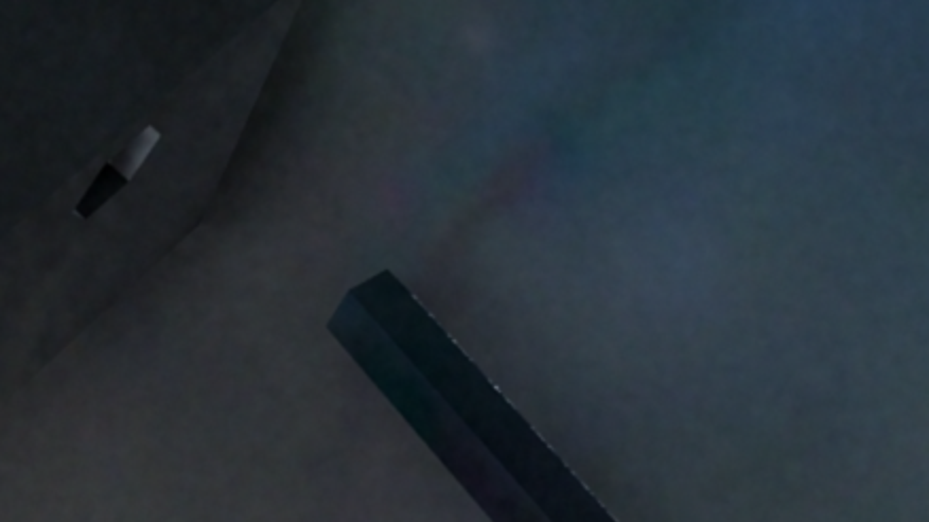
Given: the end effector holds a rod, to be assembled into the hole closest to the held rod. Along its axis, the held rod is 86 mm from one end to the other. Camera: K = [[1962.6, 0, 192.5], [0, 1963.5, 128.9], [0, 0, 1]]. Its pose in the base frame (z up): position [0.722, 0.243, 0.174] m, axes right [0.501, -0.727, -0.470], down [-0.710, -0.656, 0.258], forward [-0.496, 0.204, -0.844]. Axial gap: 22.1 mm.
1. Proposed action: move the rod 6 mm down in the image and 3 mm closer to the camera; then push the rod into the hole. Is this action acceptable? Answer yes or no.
No. Swing the rod's back end 6 degrees up in the image and 20 degrees farther from the camera, pivoting on its leading end. Then make that move, and guide it straight in.
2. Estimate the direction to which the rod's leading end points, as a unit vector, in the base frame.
[-0.09, 0.93, -0.35]
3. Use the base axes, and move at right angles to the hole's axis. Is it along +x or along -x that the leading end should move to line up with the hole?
-x
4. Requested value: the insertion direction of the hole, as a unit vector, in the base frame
[0.00, 1.00, 0.00]
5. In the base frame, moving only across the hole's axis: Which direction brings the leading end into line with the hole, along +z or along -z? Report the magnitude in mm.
6 mm +z
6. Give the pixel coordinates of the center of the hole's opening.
(117, 173)
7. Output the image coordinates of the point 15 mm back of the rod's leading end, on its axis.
(480, 436)
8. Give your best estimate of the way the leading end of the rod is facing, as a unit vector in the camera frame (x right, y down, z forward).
[-0.56, -0.64, 0.53]
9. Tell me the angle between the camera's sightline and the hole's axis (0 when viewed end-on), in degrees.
77
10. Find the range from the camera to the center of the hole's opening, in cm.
16.2 cm
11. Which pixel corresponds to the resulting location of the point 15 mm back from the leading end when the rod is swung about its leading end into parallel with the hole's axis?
(503, 430)
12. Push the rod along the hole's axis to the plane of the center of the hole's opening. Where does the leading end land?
(169, 128)
